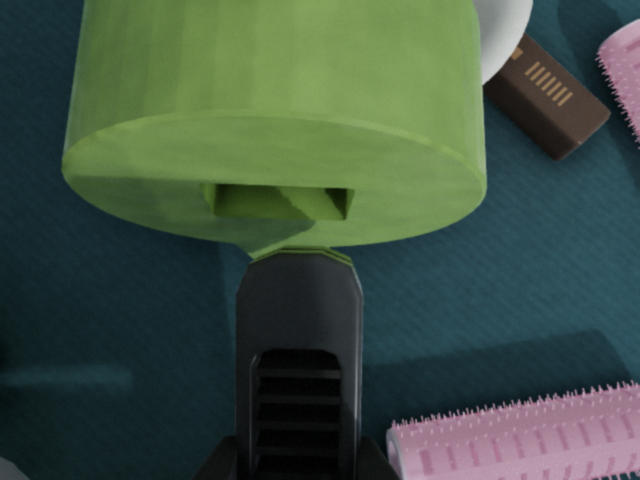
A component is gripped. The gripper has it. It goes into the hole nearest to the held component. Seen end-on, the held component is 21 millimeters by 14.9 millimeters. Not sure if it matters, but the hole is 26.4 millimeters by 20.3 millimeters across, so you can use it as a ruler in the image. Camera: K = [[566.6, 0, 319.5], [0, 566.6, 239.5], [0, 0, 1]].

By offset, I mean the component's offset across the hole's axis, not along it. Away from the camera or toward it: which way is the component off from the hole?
toward

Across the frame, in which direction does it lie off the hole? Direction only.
right

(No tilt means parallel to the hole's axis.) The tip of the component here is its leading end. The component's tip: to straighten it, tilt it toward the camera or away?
Away, by 18°.

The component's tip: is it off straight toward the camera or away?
Toward, by 18°.

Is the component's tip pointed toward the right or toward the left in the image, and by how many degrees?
Toward the left, 2°
